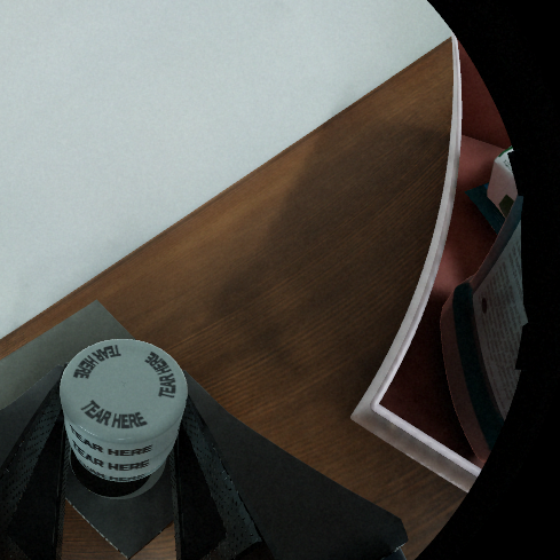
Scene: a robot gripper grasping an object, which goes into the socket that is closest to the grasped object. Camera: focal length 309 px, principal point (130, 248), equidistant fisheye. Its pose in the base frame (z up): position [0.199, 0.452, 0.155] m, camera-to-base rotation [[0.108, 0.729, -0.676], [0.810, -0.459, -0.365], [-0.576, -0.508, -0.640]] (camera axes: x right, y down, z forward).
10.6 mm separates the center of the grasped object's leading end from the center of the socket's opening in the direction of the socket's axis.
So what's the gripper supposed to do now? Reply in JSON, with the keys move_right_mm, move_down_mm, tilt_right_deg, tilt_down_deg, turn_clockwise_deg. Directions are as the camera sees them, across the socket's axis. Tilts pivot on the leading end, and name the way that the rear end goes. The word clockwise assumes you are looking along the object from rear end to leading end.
{"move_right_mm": 0.2, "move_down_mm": 4.4, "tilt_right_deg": 6, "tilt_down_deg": 15, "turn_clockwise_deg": 0}
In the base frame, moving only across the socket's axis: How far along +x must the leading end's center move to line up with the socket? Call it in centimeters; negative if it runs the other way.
0.44
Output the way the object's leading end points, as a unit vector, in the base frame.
[0.27, -0.61, -0.74]
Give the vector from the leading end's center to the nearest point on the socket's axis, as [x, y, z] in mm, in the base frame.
[4.4, -0.2, 0.2]
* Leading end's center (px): (121, 437)
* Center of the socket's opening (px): (118, 453)
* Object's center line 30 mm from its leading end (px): (123, 388)
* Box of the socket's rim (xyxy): [69, 408, 166, 499]
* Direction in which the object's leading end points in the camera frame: [-0.04, 0.86, 0.51]
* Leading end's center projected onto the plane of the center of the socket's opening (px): (118, 441)
